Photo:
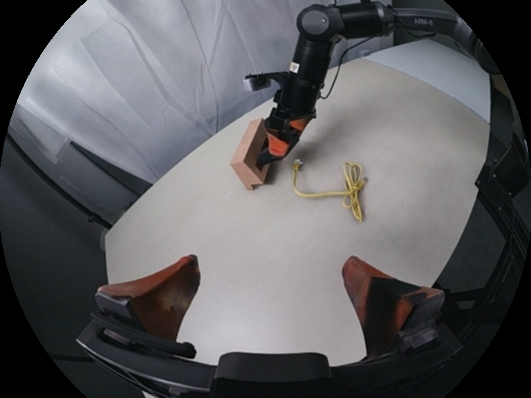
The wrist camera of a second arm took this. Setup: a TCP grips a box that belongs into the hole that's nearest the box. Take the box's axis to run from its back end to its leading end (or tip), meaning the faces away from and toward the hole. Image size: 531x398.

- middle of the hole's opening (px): [263, 153]
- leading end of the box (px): [269, 151]
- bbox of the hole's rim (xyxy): [255, 136, 271, 172]
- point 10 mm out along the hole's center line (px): [267, 152]
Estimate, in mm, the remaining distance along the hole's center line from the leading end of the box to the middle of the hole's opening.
Unclear at this size: roughly 2 to 42 mm. A closer look would help.
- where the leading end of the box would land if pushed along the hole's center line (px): [263, 152]
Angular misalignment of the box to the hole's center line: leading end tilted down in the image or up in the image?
down
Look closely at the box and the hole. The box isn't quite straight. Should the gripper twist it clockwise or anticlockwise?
anticlockwise
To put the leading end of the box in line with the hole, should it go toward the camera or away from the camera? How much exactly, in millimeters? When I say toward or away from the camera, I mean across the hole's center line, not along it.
Can't tell exactly from this view: probably between 6 mm toward and 11 mm away. I'd look again from closer, or from another side.
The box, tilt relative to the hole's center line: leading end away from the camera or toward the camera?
away
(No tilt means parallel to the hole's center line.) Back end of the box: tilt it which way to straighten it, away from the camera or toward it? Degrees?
Away from the camera, 5°
